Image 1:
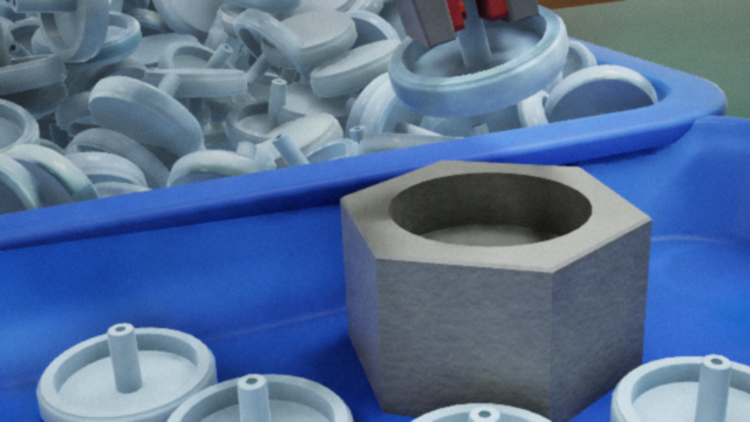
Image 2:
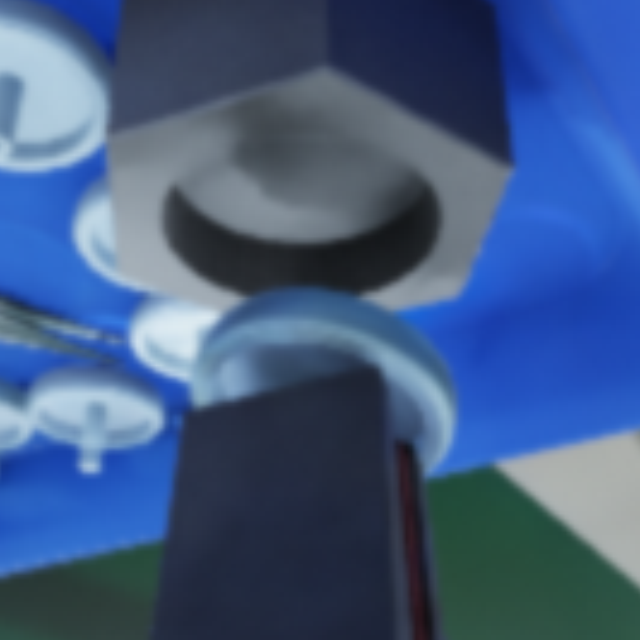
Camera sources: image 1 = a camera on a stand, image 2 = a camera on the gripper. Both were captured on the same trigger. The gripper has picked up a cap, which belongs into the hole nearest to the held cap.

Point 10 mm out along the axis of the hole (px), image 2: (301,289)
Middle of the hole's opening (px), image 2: (301,227)
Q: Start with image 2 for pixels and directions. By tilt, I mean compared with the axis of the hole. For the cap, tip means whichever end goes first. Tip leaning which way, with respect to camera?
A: Away from the camera.
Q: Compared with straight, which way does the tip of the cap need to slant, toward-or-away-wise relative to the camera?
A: Toward the camera
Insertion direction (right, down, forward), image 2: [0.00, -0.88, 0.48]
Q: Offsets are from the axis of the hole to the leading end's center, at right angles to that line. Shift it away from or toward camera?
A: Away
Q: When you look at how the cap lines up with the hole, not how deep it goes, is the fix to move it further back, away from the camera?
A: Yes
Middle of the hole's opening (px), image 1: (489,206)
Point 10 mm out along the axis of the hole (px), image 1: (489,154)
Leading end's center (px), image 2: (329,377)
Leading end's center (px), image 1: (481,74)
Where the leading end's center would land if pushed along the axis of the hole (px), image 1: (481,199)
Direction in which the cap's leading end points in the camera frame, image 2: [0.22, -0.74, 0.64]
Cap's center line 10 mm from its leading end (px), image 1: (468,24)
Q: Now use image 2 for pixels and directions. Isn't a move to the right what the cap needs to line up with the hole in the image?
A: No
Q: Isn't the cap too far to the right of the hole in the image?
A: Yes
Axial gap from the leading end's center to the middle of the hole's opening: 24.1 mm
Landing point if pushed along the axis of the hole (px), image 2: (327,220)
